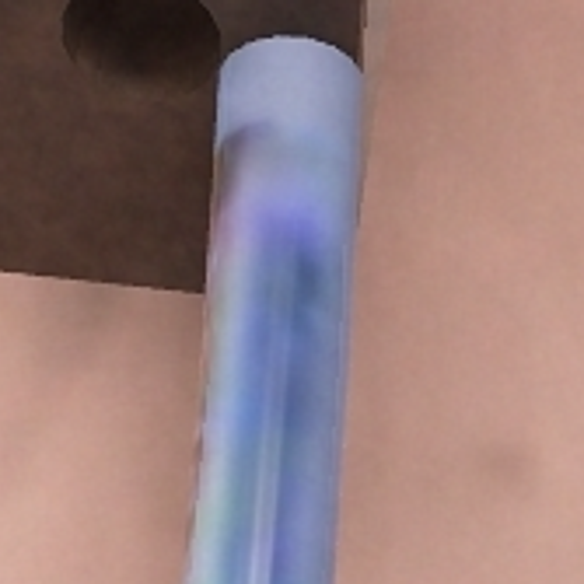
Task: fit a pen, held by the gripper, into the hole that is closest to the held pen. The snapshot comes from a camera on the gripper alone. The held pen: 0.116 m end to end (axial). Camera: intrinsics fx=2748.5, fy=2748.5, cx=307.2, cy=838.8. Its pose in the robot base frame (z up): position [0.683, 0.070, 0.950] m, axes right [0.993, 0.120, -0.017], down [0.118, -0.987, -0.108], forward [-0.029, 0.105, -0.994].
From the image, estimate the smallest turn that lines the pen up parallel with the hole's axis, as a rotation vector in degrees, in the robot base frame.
[-13, -2, -4]

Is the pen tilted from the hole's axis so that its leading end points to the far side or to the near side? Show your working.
Leading end at (291, 81)
20 mm back along its center line: (272, 418)
If it were straight, that would be at (242, 359)
The difference has a component of 60.4 px to the far side
At about 13.93 px/mm, that's 60.4 / 13.93 = 4.3 mm
Its back end leans asin(4.3 / 20) = 12° that way, so its leading end points to the near side
Answer: near side

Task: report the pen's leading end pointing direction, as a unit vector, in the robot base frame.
[-0.08, 0.97, -0.24]

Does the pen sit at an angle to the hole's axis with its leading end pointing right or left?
left

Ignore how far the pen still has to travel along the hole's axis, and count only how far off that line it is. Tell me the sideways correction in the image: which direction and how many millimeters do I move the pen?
Left, 8.1 mm

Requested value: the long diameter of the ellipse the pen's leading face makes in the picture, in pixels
144

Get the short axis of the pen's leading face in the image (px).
86

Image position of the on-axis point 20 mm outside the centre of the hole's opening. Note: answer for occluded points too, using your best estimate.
(80, 312)

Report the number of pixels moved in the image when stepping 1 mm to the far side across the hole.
14.9

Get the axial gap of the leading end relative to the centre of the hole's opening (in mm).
1.2

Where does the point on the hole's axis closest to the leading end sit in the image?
(137, 54)

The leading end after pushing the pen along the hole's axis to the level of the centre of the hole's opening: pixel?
(293, 65)
